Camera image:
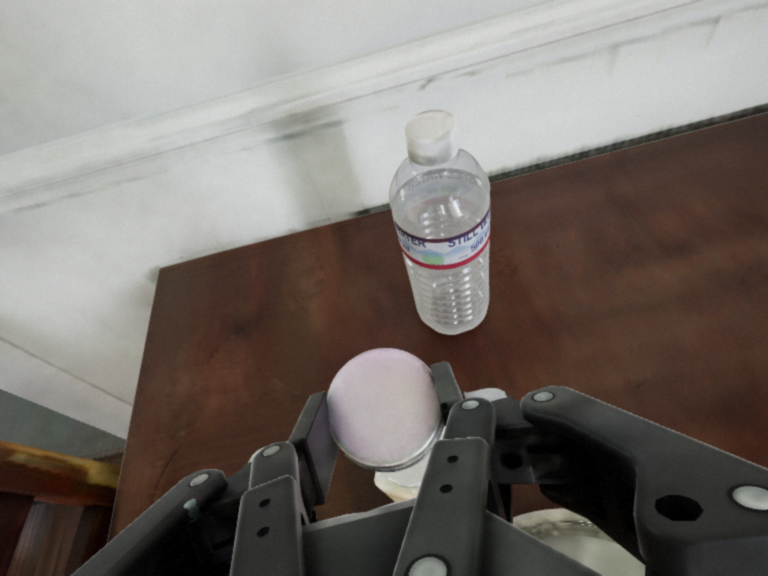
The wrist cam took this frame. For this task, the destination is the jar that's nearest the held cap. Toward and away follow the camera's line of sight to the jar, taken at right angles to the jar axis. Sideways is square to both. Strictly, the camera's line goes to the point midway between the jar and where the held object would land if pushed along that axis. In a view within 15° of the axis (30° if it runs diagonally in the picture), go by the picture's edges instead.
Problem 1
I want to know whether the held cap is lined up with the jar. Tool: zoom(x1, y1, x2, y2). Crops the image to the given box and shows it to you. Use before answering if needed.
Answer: zoom(290, 316, 550, 576)
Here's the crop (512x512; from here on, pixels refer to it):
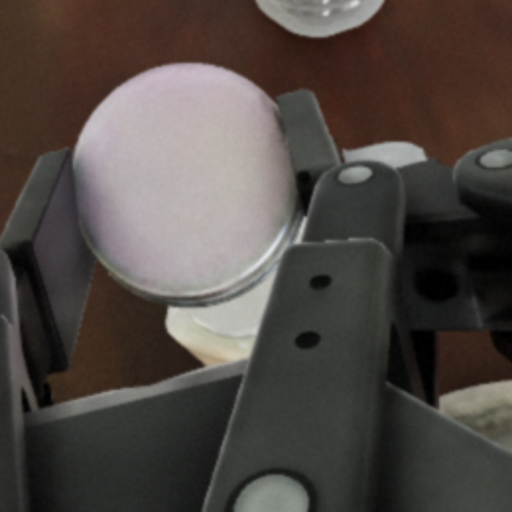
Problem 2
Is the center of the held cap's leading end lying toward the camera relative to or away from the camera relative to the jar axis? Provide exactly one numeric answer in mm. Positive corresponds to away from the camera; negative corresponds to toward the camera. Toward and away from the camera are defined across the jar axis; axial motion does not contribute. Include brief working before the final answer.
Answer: Lower end at (191, 184), jar at (233, 254)
Gap along the axis ≈ 78.3 mm
Pushed straight on, it lands at (246, 280)
Its miss has a component of 29.2 px toward the camera
Scale that way ≈ 3.77 px/mm
Offset = 29.2 / 3.77 = 7.7 mm
So: -7.7
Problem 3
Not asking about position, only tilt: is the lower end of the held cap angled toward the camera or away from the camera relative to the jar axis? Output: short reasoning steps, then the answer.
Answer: If it were straight, the held cap would be seen about 22° from end-on
It's seen about 15° from end-on
Its top leans 22 - 15 = 7° toward the camera, so its lower end points away from the camera
So: away
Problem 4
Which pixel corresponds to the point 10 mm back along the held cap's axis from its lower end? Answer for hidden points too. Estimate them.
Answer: (182, 172)
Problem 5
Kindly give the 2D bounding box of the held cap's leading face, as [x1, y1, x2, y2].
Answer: [79, 76, 307, 307]
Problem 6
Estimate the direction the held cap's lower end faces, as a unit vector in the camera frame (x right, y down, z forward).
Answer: [0.17, 0.46, 0.87]
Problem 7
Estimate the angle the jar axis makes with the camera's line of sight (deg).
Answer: 17
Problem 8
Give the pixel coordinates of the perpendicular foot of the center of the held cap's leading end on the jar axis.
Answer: (174, 151)
